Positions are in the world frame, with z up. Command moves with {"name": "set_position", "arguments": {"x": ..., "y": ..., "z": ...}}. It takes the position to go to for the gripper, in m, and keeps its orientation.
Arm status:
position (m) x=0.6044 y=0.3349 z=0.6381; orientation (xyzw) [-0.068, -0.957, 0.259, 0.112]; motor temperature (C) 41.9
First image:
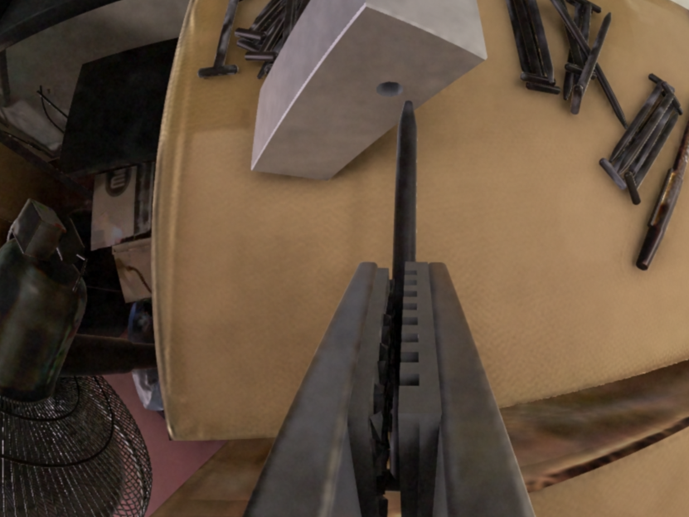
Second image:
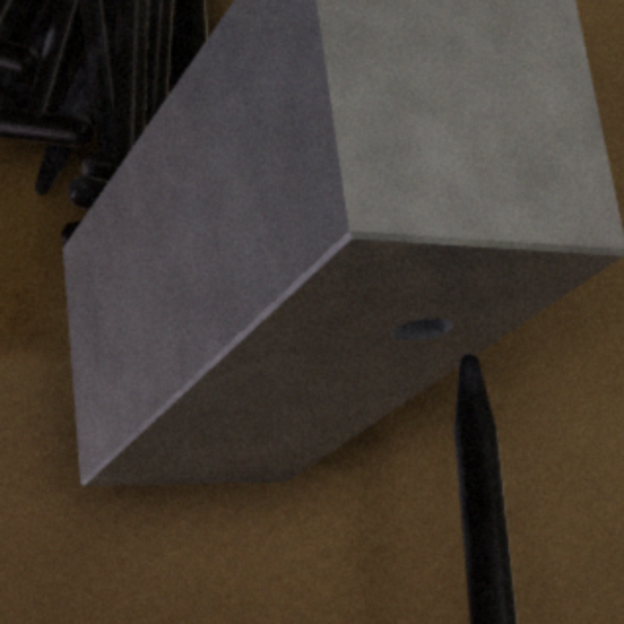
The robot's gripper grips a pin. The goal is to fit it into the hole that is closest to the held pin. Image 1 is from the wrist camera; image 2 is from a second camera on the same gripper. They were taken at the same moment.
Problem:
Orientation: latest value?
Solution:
[-0.068, -0.957, 0.259, 0.112]
